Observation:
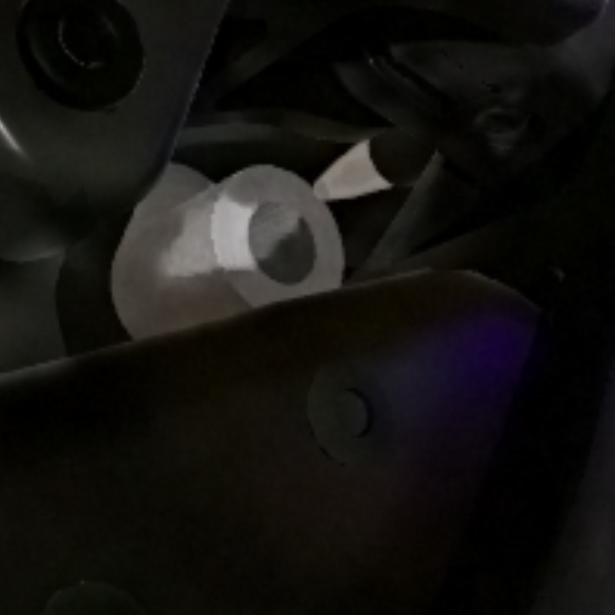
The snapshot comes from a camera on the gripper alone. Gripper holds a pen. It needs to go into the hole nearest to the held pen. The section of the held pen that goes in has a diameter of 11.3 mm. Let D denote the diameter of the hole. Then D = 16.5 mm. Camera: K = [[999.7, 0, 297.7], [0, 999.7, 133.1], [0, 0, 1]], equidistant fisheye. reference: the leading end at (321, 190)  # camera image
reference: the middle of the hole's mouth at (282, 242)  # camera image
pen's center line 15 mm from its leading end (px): (382, 160)
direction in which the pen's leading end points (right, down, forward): [-0.64, 0.36, 0.68]
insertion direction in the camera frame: [-0.63, 0.35, 0.69]
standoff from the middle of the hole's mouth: 22.9 mm
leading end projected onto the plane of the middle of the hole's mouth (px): (242, 229)

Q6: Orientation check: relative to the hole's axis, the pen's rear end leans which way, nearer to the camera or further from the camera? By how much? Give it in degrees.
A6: further, 1°

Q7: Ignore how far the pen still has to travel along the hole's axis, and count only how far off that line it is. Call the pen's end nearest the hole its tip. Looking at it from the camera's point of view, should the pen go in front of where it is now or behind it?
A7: behind

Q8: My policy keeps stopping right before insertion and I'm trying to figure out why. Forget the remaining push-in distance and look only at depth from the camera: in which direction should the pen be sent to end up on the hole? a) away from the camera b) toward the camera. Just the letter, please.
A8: a
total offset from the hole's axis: 9.6 mm
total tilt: 1°
